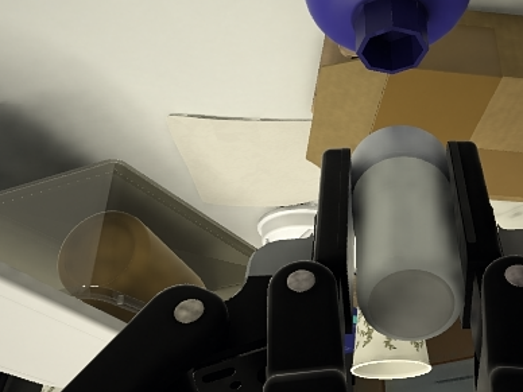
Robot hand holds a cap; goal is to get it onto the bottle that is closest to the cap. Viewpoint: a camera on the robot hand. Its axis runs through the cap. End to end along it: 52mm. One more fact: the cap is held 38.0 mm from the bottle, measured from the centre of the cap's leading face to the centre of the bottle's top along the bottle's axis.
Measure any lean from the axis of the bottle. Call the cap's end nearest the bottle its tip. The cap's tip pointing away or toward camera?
away

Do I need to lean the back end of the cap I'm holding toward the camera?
No.

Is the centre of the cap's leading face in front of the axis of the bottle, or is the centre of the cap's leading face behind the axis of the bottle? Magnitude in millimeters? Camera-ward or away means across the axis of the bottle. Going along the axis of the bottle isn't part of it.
0.8 mm in front

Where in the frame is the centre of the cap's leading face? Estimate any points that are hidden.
(399, 171)

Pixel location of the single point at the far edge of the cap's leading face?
(403, 215)

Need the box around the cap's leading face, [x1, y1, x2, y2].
[348, 124, 450, 215]

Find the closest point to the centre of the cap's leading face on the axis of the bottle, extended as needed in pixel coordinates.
(400, 173)

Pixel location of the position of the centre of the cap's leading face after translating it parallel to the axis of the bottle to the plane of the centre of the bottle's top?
(391, 50)
